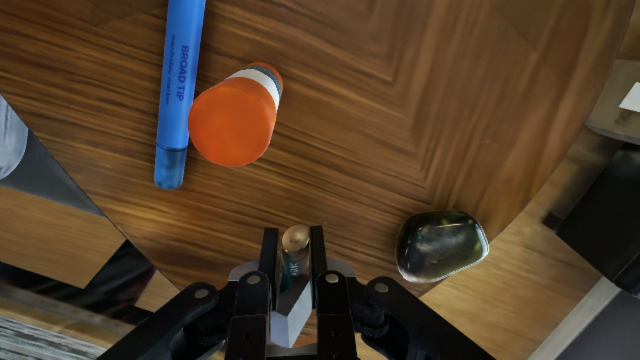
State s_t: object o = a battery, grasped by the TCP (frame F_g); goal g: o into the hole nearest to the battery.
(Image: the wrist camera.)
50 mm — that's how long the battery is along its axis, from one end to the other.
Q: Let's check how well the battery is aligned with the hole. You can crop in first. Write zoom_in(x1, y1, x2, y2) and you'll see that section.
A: zoom_in(210, 170, 390, 350)
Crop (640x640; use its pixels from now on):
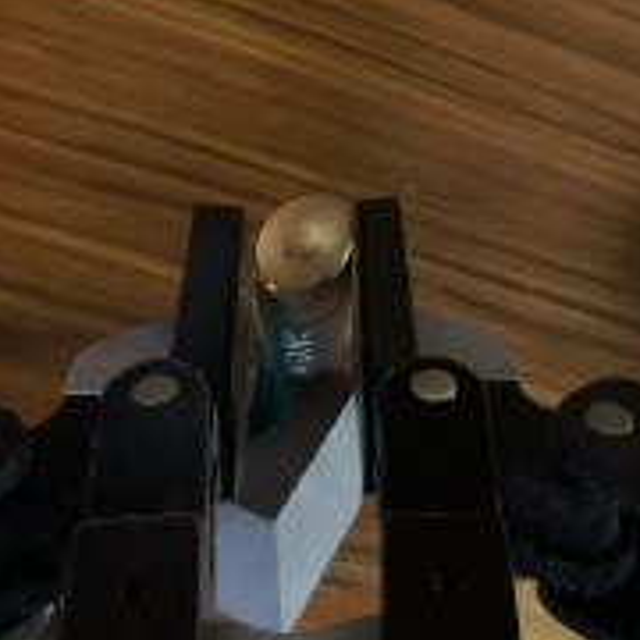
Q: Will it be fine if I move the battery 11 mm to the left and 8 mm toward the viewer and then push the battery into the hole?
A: Not yet. Swing the battery's back end 23° away from the viewer, pivoting on its leading end. Then make that move, and push it straight in.
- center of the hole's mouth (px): (242, 404)
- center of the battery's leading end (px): (305, 338)
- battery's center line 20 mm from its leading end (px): (304, 304)
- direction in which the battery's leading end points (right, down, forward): [-0.05, 0.48, 0.87]
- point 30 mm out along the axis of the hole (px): (231, 285)
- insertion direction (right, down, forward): [-0.02, 0.79, 0.62]
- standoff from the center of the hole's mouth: 5 mm
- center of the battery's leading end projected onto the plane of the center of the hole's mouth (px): (306, 357)
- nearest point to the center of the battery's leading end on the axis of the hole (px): (240, 385)
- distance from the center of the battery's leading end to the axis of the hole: 14 mm
